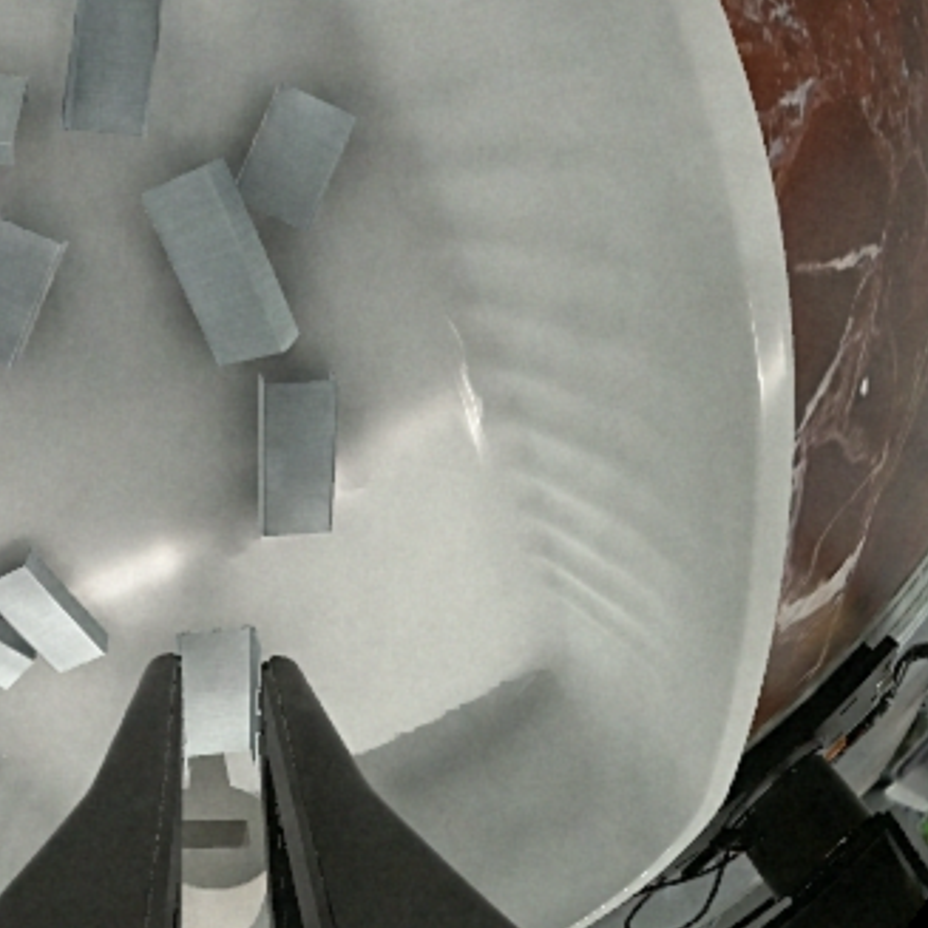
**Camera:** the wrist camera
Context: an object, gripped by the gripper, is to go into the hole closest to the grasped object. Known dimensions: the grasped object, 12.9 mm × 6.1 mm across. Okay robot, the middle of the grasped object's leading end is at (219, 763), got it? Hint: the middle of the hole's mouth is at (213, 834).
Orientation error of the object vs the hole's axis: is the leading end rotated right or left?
right

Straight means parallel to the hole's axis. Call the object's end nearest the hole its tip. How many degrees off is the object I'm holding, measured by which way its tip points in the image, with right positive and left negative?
6°

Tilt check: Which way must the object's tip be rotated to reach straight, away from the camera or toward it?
The tip must be rotated 4° away from the camera.

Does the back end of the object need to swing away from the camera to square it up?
No

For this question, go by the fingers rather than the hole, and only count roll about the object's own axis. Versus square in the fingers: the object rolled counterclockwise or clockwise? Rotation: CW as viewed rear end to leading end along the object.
counterclockwise

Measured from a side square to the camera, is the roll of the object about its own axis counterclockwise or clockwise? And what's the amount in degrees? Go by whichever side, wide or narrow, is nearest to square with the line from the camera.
counterclockwise, 7 degrees

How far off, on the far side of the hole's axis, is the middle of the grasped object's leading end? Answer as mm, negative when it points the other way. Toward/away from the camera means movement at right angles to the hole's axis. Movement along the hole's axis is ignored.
6.5

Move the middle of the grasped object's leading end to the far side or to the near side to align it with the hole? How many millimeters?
near side, 6.5 mm

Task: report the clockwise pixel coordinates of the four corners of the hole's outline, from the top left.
(177, 820), (247, 819), (250, 847), (177, 848)

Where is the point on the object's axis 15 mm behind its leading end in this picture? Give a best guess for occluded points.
(218, 706)

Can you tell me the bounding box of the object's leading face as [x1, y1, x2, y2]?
[182, 747, 258, 778]

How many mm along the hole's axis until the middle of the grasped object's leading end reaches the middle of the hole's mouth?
15.8 mm

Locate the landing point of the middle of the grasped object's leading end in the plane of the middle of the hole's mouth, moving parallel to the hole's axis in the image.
(213, 807)
